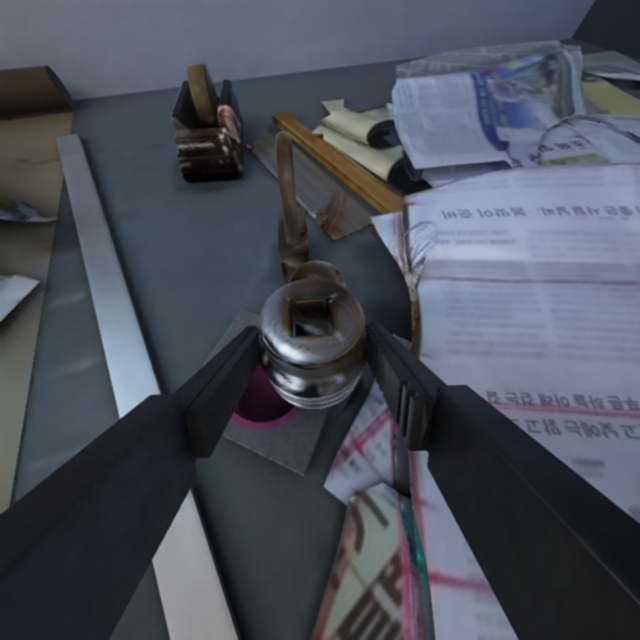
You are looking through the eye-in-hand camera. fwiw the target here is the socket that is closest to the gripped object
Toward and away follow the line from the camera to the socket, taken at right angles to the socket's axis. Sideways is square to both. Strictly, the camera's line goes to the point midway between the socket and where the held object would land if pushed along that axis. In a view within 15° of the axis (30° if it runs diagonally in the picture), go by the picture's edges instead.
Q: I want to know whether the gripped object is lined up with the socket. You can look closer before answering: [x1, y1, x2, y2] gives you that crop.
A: [170, 240, 450, 520]
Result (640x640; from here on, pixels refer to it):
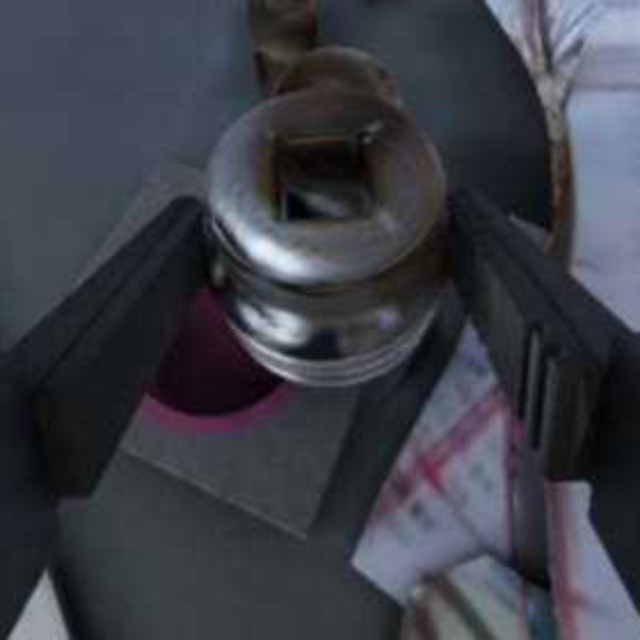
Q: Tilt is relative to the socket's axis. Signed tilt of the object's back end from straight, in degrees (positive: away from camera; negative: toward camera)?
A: +4°
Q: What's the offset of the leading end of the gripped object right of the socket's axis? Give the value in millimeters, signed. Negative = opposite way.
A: 25.9
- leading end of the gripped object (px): (330, 276)
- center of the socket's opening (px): (218, 317)
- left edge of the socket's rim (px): (125, 353)
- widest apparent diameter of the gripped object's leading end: 212 px
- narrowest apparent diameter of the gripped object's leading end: 200 px
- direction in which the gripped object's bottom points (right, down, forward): [0.00, 0.53, 0.85]
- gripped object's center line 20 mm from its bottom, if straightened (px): (330, 238)
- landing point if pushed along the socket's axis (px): (330, 310)
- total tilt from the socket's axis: 4 degrees
